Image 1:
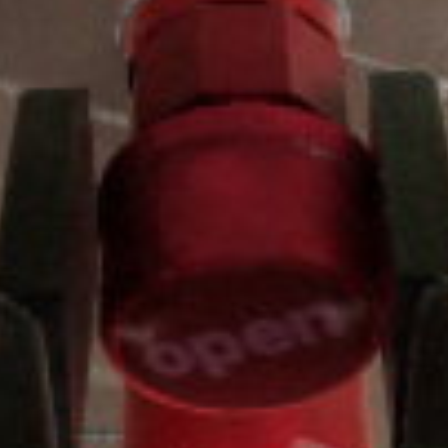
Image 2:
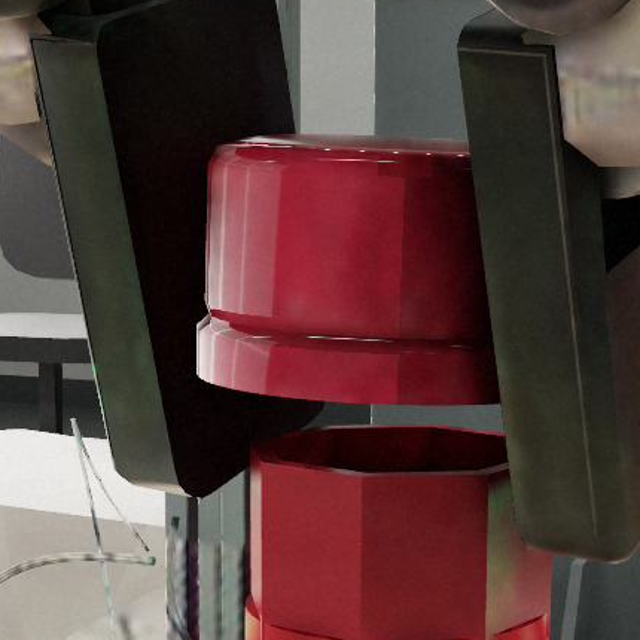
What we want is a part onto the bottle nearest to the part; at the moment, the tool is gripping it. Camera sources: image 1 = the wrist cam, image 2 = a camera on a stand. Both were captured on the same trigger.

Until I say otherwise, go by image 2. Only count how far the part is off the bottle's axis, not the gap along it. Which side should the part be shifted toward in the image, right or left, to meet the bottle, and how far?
Right, 0.9 mm

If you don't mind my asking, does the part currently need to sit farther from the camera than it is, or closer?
farther
